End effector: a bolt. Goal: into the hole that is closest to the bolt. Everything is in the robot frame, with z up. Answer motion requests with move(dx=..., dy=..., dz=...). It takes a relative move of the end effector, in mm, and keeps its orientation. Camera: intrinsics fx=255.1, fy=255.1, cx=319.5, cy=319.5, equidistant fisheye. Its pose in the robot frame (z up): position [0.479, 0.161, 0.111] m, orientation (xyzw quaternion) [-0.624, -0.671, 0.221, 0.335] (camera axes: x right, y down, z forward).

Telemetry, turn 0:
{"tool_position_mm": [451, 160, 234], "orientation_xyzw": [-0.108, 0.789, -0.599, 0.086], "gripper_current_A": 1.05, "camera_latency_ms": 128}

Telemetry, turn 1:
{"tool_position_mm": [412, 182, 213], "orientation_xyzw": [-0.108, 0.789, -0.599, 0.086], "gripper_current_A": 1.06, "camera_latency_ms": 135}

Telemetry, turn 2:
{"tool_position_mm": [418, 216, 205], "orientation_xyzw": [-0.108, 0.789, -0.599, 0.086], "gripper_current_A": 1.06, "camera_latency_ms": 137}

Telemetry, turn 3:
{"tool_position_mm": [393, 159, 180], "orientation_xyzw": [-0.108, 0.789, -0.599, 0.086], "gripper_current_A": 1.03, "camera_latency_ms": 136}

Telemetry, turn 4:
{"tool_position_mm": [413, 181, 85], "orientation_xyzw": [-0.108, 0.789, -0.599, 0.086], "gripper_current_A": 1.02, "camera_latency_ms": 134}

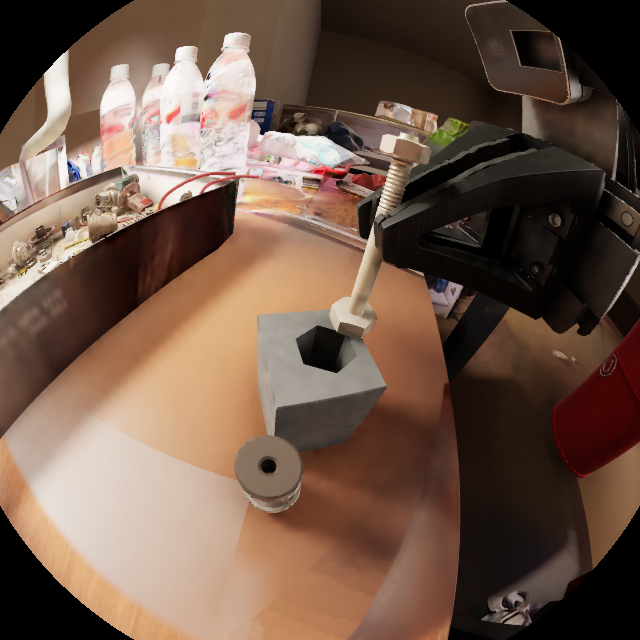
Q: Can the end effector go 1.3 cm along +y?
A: move(dx=0, dy=13, dz=0)
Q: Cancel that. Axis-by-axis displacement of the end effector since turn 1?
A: [1, -1, -128]
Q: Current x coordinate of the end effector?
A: 413
